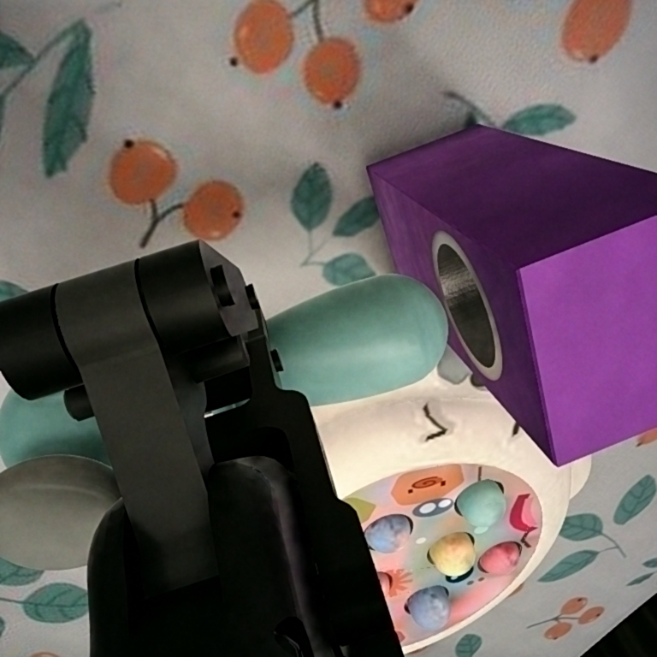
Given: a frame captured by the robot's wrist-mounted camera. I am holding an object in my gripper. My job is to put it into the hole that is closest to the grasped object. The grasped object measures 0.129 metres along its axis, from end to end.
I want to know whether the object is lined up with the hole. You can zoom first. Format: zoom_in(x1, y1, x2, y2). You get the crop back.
zoom_in(230, 120, 590, 480)
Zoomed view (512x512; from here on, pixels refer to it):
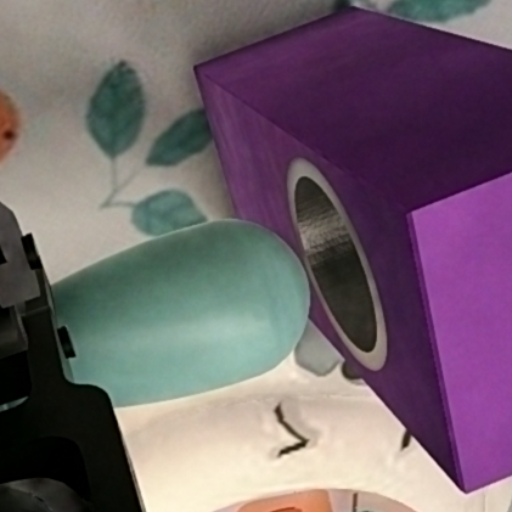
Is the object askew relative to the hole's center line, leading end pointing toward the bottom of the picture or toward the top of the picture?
Down
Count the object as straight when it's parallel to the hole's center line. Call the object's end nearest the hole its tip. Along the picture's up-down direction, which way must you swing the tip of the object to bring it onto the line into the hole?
Upward
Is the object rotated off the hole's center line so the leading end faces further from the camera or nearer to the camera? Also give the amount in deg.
0°
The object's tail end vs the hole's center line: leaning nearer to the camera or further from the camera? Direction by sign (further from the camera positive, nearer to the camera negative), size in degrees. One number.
0
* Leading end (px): (305, 277)
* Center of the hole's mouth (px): (333, 265)
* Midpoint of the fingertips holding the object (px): (19, 367)
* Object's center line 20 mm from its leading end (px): (211, 305)
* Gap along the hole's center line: 6.9 mm
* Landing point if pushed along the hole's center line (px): (336, 265)
